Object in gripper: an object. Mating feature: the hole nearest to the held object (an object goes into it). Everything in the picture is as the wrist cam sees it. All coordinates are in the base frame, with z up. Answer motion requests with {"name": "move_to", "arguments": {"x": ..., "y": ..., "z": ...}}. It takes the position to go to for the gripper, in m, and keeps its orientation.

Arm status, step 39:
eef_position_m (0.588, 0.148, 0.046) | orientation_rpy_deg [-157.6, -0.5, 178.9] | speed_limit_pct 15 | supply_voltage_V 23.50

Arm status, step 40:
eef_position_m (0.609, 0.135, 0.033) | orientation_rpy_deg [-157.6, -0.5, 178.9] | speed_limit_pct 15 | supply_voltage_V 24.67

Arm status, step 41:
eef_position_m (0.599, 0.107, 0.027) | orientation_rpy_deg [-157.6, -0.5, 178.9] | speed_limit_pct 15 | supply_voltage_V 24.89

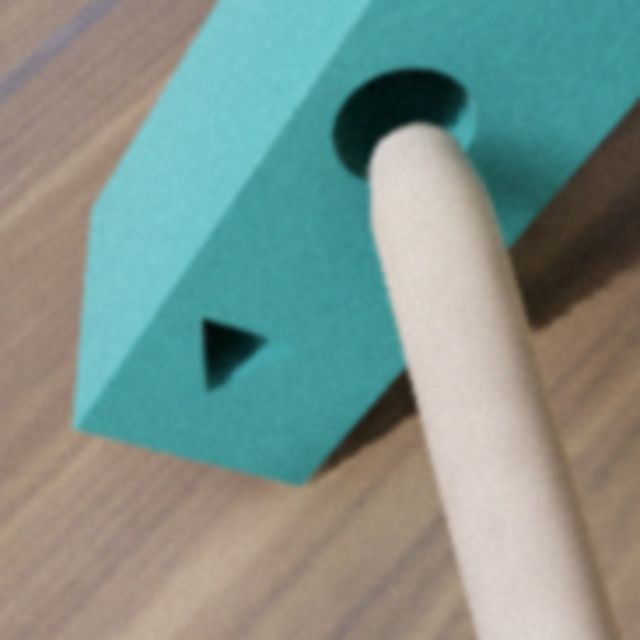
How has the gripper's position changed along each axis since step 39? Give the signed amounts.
(0.011, -0.041, -0.019)
